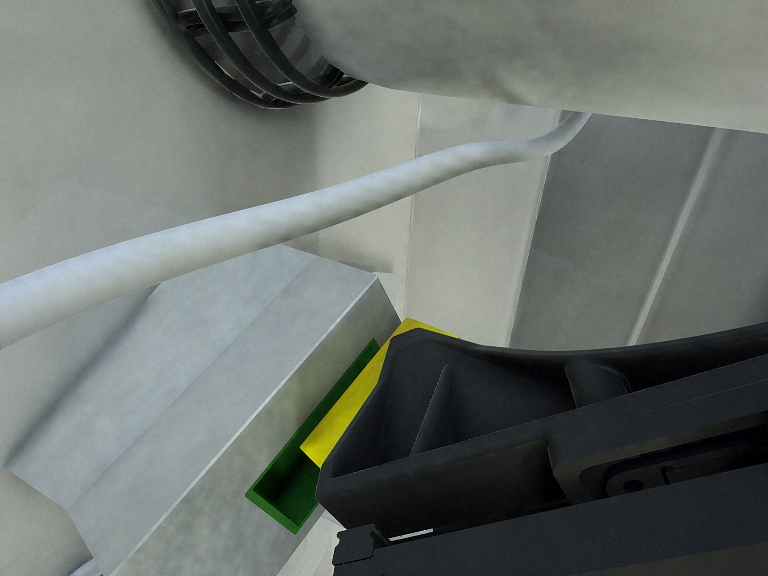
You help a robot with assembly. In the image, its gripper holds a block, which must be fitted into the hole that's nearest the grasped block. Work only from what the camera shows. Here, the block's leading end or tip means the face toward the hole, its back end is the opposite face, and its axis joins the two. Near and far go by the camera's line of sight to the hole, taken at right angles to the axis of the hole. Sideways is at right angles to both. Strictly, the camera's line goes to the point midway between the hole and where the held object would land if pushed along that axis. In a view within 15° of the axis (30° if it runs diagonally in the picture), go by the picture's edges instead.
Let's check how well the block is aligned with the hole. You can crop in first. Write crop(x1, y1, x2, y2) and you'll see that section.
crop(60, 116, 520, 576)
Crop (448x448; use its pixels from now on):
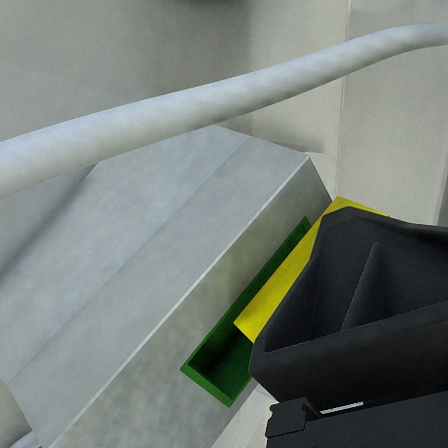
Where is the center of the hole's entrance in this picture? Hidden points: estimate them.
(267,310)
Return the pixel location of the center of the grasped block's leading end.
(309,279)
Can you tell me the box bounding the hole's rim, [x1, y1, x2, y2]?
[186, 223, 330, 400]
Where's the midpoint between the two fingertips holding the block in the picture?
(356,239)
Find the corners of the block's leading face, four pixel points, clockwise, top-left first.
(336,195), (374,243), (280,366), (230,322)
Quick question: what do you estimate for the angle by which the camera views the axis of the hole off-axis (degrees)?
52
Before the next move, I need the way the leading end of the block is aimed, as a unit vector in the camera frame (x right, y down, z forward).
[-0.56, -0.11, 0.82]
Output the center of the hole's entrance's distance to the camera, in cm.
19.7 cm
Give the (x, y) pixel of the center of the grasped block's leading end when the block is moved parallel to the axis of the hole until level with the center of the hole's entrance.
(293,270)
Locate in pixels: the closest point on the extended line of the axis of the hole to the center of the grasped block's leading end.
(283,321)
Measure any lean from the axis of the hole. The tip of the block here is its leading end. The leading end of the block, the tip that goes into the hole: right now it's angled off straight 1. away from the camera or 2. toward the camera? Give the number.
1
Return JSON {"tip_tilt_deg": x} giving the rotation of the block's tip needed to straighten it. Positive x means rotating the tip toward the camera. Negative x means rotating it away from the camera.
{"tip_tilt_deg": 15}
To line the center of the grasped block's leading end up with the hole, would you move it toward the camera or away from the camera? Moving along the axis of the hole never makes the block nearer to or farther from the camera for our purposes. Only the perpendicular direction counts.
toward
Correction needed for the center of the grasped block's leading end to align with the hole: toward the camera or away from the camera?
toward
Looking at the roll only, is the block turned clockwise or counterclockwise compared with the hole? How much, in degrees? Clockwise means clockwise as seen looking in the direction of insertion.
2° counterclockwise
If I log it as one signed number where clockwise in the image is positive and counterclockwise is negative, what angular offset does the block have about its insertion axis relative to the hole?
-2°
